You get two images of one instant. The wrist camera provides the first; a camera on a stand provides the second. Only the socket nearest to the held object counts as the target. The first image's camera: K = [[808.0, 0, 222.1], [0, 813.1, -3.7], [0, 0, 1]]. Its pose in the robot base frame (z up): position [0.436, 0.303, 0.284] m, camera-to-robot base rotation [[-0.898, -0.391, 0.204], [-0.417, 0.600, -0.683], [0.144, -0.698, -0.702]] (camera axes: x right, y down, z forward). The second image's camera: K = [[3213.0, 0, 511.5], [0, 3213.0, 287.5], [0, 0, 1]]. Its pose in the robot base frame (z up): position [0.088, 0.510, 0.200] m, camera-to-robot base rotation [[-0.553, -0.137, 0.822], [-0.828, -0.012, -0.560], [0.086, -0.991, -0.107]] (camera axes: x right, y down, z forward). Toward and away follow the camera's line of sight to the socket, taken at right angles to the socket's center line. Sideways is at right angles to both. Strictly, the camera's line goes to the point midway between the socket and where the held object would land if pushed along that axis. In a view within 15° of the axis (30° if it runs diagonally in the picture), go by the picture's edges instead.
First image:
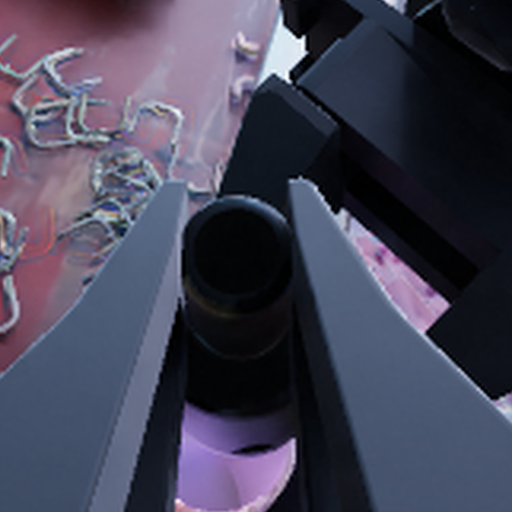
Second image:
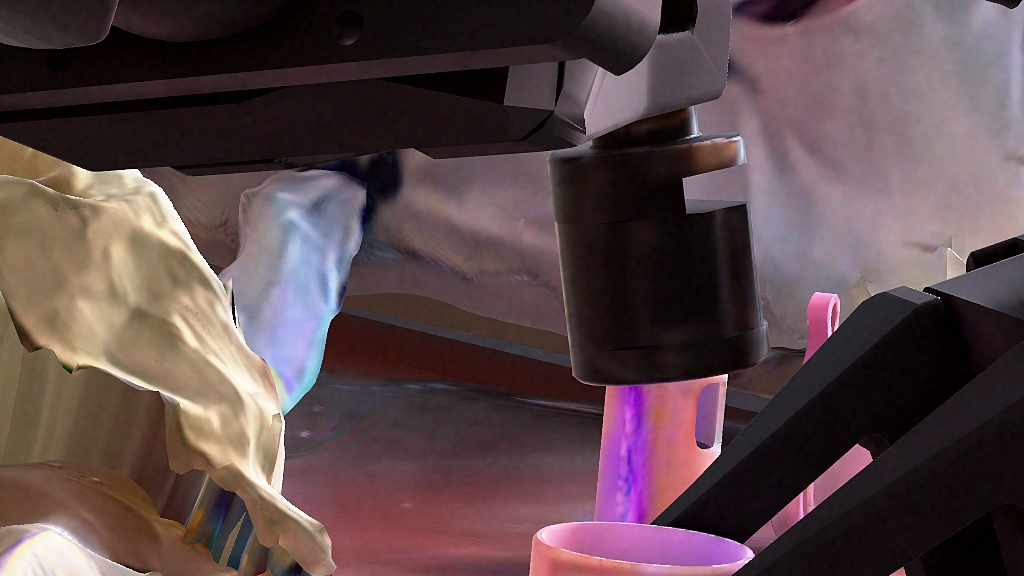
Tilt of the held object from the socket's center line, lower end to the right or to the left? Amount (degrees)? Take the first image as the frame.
6 deg right

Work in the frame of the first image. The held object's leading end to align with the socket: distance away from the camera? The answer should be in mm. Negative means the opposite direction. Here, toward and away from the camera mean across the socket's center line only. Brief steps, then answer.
The first image: lower end at (241, 367), socket at (217, 427)
The second image: lower end at (672, 368), socket at (644, 544)
Let g be the gap along the axis, d the offset away from the first image's camera, and s the offset to the right in the first image
s ≈ -0.2 mm
In the first image it looks 9.8 mm out along the axis: 0.32 g + 0.95 d = 9.8
In the second image it looks 24.2 mm out along the axis: 0.98 g + 0.11 d - 0.14 s = 24.2
Solving: g = 24.4 mm, d = 2.1 mm
=> -2.1

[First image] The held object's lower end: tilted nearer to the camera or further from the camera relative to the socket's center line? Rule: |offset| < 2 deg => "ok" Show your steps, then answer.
Lower end at (241, 367)
50 mm back along its center line: (236, 259)
If it were straight, that would be at (304, 218)
The difference has a component of 61.8 px nearer to the camera
At about 7.16 px/mm, that's 61.8 / 7.16 = 8.6 mm
Its upper end leans asin(8.6 / 50) = 10° that way, so its lower end points further from the camera
=> further
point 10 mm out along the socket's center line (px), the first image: (225, 408)
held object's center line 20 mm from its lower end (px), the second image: (655, 224)
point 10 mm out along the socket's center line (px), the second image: (651, 472)
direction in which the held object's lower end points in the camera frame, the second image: [0.12, 0.99, 0.11]
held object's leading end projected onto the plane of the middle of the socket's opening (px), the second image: (655, 543)
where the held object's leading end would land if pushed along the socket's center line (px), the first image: (220, 416)

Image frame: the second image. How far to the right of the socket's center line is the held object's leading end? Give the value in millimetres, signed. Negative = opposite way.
1.5

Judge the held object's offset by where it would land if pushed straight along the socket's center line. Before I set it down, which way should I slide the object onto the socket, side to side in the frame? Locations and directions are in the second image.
Left
